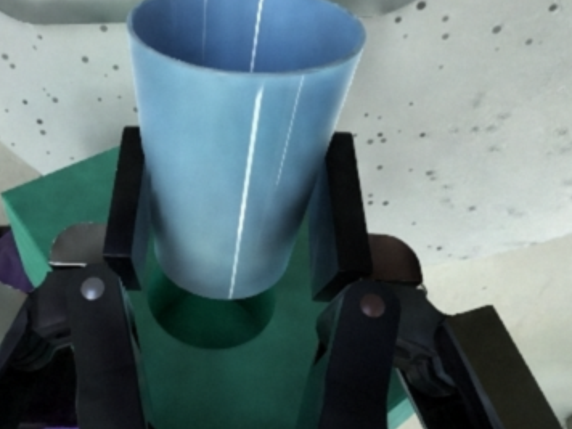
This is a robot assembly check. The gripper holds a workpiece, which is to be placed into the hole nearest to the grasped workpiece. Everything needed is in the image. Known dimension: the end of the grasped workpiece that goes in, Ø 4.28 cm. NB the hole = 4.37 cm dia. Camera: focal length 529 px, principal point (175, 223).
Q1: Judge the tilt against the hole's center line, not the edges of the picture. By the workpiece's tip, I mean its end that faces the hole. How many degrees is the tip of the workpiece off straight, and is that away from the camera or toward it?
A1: 5°, toward the camera
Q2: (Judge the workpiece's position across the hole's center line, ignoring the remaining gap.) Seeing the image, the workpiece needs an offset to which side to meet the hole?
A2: The left
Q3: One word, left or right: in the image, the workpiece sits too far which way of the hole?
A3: right
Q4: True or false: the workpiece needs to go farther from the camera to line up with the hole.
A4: True
